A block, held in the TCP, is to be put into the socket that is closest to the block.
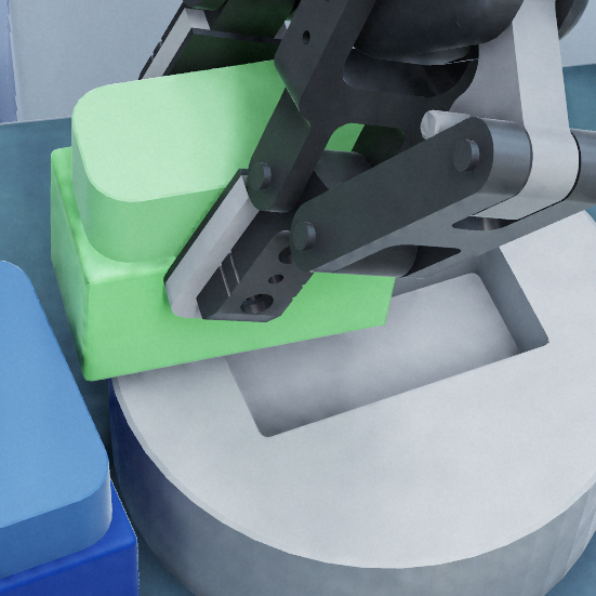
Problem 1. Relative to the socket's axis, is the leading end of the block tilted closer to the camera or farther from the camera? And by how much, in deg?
1° farther

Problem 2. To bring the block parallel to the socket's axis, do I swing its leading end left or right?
right

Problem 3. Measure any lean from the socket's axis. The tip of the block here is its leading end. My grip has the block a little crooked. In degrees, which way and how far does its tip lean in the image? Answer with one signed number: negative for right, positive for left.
3°

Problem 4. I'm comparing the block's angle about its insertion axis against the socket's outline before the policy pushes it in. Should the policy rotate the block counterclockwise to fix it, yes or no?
Yes.

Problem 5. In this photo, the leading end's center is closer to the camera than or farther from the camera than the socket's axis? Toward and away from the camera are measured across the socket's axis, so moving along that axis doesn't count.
farther

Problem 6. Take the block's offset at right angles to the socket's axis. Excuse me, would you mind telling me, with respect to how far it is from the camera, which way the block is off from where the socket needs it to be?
Too far from the camera

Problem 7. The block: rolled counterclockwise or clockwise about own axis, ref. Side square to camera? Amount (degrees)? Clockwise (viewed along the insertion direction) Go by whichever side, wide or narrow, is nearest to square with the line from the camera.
19° counterclockwise

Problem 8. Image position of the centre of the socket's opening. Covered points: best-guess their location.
[378, 326]

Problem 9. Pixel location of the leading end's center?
[218, 291]

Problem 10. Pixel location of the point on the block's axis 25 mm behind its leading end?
[225, 221]

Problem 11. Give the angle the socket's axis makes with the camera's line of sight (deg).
34

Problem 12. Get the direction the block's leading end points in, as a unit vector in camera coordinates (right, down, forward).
[-0.13, 0.53, 0.84]

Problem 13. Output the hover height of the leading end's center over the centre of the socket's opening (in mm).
5.5

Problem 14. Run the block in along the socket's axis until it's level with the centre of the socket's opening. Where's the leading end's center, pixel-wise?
[218, 306]
